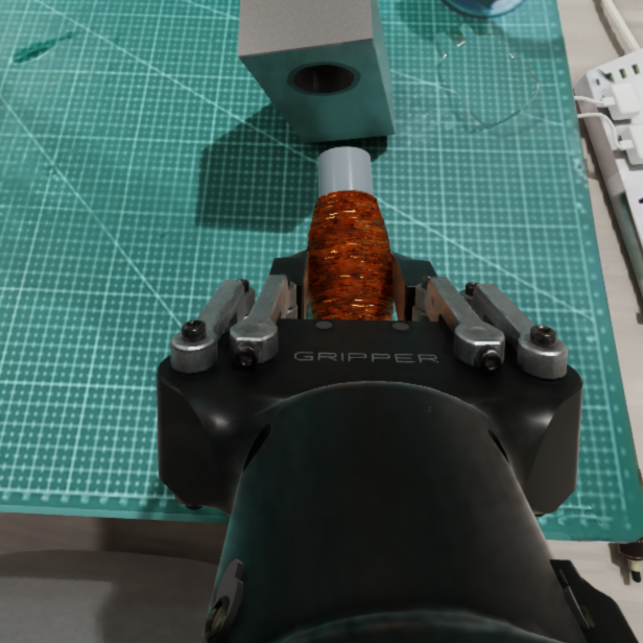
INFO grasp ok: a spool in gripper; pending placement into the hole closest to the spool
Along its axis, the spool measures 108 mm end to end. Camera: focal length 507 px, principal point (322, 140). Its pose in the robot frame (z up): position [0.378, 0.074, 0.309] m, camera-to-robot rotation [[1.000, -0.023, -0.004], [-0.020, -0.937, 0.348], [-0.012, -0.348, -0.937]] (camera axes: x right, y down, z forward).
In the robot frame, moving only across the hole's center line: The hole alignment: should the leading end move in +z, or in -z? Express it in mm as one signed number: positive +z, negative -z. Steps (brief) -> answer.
Move right ≈ -8.6 mm, along [1.00, 0.00, 0.02]
Move away from the camera ≈ -9.6 mm, along [0.02, 0.00, -1.00]
z: -8.6 × 0.02 + -9.6 × -1.0 = 9.4 mm
Final answer: +9.4
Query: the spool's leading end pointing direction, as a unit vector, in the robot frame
[0.00, 0.99, -0.15]
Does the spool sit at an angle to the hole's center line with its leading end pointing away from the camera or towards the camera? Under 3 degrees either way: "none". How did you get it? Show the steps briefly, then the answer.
If it were straight, the spool would be seen about 72° from end-on
It's seen about 63° from end-on
Its rear end leans 72 - 63 = 9° towards the camera, so its leading end points away from the camera
Final answer: Away
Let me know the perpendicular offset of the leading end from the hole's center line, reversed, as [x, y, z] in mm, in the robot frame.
[-8.8, 0.0, 9.4]
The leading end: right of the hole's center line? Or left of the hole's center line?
Right
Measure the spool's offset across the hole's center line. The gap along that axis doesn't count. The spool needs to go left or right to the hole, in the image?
Left
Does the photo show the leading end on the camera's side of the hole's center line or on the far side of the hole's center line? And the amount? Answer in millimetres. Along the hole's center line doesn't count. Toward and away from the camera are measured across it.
9.6 mm to the far side
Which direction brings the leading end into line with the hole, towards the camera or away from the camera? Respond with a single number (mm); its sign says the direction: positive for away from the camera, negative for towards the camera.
-9.6
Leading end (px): (344, 159)
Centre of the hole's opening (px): (323, 79)
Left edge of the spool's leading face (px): (317, 159)
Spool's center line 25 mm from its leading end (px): (346, 208)
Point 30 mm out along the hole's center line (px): (325, 137)
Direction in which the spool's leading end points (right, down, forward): [-0.02, -0.87, 0.48]
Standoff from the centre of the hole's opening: 37.3 mm
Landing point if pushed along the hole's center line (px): (341, 88)
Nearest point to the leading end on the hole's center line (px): (325, 152)
